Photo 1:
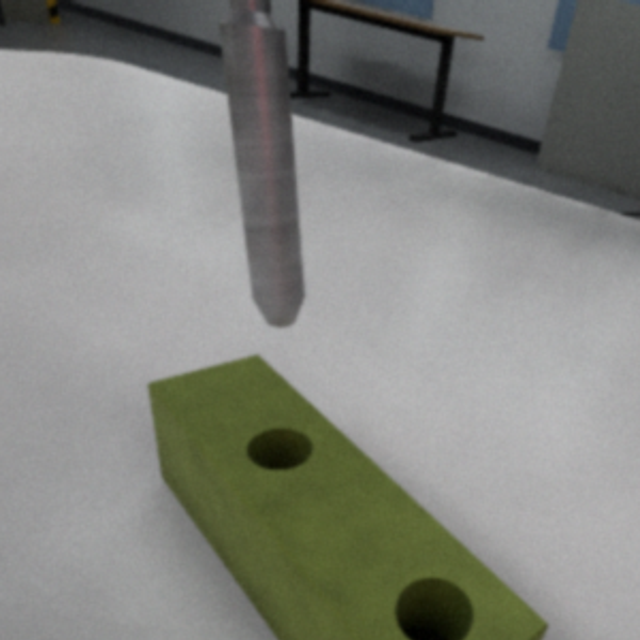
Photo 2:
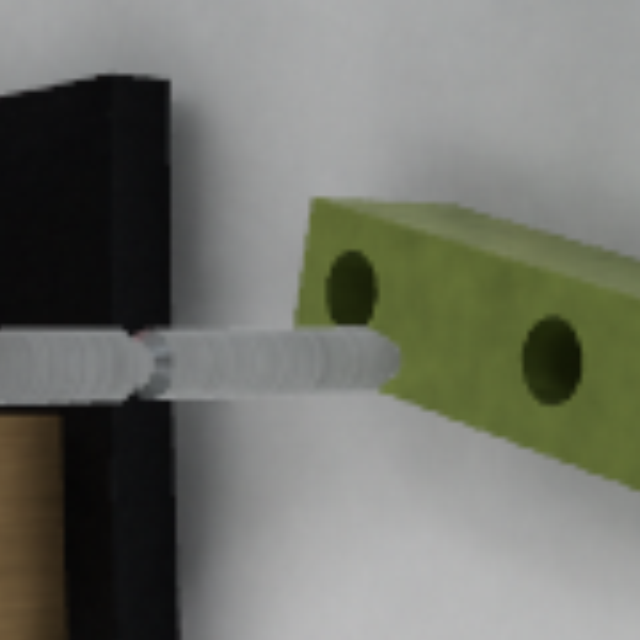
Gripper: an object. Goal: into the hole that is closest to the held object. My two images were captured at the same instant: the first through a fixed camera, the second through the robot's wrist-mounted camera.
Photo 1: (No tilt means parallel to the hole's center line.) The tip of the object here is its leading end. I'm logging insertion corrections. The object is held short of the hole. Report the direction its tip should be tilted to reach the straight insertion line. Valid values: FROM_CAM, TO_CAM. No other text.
FROM_CAM
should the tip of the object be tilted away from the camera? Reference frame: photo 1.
yes
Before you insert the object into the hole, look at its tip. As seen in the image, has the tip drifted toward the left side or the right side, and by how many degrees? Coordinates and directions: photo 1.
The right side, 5 degrees
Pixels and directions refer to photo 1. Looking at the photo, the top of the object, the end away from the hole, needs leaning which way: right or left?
right
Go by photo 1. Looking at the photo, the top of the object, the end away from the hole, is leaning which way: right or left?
left
